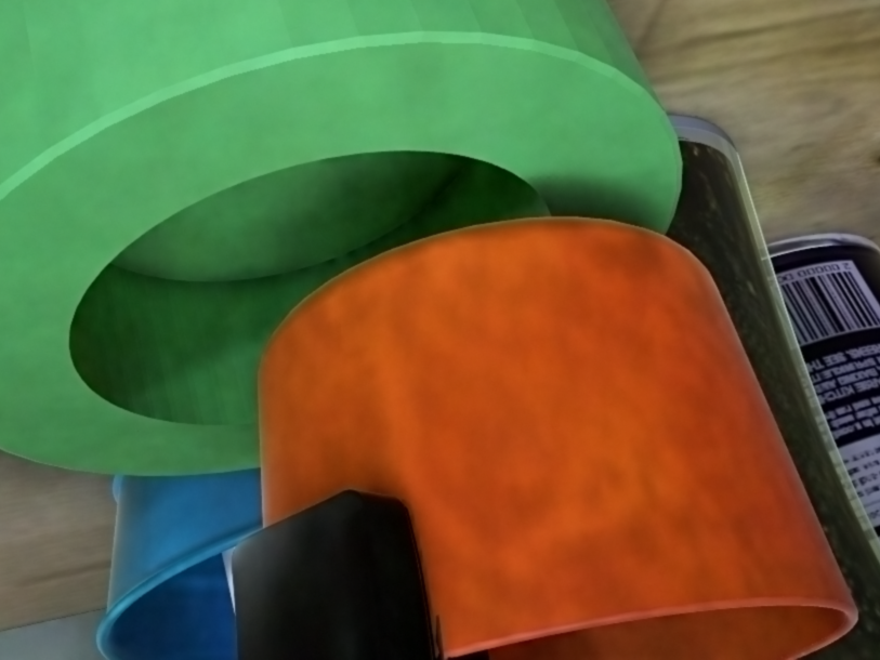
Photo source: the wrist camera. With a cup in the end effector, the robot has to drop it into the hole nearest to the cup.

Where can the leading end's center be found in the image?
(480, 322)
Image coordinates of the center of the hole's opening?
(320, 308)
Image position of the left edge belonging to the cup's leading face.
(273, 367)
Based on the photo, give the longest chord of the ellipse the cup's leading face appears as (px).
429 px
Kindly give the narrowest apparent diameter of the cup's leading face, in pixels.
183 px
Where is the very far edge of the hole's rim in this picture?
(363, 399)
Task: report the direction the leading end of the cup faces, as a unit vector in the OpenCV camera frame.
[-0.16, -0.86, 0.49]
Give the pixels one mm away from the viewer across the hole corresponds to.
3.4
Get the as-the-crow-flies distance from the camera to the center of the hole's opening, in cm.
16.9 cm
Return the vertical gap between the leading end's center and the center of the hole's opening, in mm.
7.2 mm
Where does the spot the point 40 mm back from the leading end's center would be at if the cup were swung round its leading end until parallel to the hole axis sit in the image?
(579, 588)
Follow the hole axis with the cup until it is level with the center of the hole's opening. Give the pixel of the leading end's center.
(464, 281)
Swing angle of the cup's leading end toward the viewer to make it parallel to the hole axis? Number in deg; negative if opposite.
-1
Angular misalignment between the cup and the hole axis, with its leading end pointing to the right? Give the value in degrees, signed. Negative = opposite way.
7
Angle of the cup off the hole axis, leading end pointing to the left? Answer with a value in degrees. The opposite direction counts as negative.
-7
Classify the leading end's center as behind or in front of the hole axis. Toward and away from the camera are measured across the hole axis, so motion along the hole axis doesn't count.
behind
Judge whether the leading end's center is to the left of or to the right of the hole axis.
right
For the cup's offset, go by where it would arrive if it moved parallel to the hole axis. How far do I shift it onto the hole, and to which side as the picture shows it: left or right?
21.1 mm to the left
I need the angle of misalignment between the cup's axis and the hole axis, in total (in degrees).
7°
